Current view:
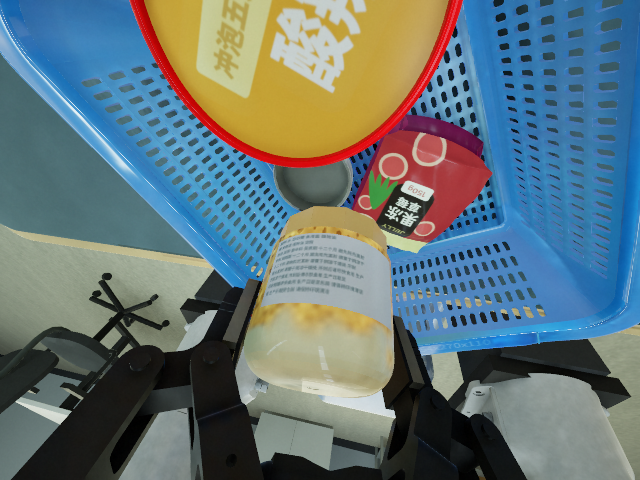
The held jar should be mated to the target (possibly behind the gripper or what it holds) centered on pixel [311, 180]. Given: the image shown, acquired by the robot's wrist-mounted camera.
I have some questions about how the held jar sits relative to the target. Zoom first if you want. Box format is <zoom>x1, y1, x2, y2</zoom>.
<zoom>170, 40, 530, 400</zoom>
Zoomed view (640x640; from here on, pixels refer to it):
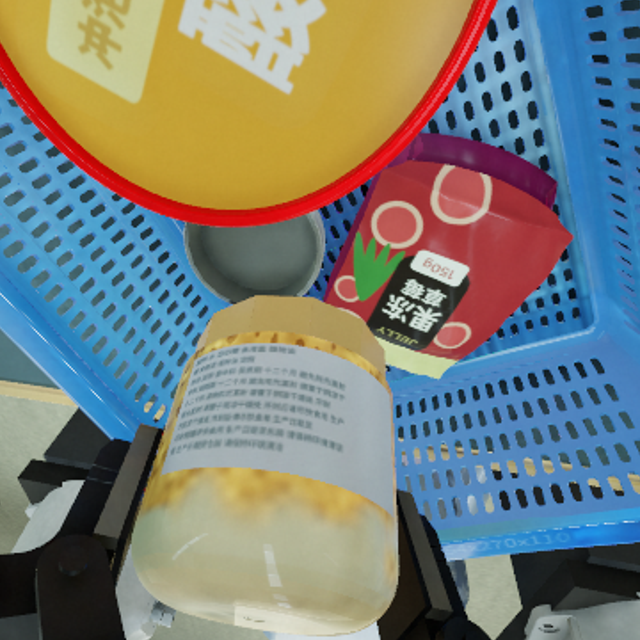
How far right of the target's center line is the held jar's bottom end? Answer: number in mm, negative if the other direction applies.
30
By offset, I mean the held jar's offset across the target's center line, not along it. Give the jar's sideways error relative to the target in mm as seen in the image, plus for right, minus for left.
+30 mm
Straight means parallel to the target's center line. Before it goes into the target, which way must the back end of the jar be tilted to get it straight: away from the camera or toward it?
The back end must be tilted 13° toward the camera.
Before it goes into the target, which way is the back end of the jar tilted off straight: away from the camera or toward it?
The back end is tilted 13° away from the camera.
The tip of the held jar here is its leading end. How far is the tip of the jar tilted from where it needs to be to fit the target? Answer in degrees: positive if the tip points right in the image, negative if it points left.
-7°
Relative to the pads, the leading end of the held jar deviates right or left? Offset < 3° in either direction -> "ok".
ok
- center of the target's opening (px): (251, 249)
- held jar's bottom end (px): (289, 360)
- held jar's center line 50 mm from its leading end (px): (269, 506)
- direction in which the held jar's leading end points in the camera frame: [0.14, -0.79, 0.60]
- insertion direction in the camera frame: [0.20, -0.61, 0.77]
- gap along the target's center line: 80 mm
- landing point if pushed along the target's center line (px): (315, 258)
